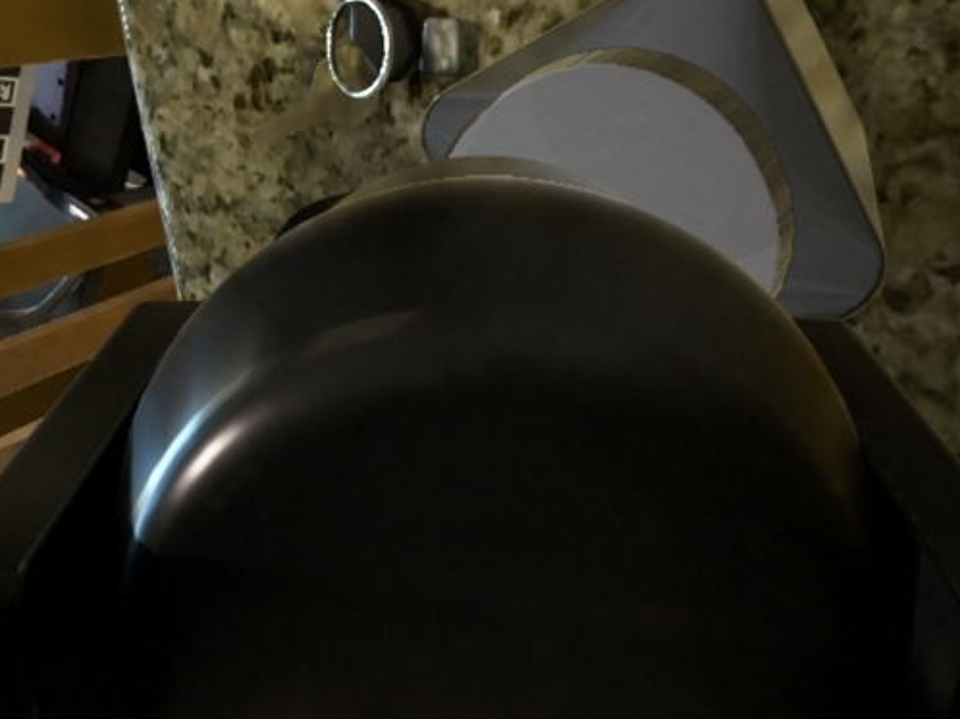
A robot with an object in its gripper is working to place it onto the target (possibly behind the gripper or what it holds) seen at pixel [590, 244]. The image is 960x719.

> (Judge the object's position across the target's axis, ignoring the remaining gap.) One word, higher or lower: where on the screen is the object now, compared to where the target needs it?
lower

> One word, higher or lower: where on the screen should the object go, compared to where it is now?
higher

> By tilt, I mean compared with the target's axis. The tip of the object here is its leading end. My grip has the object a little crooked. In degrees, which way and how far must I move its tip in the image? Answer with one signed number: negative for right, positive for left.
-20.3°

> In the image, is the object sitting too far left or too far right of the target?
Left

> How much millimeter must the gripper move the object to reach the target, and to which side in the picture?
5.1 mm to the right
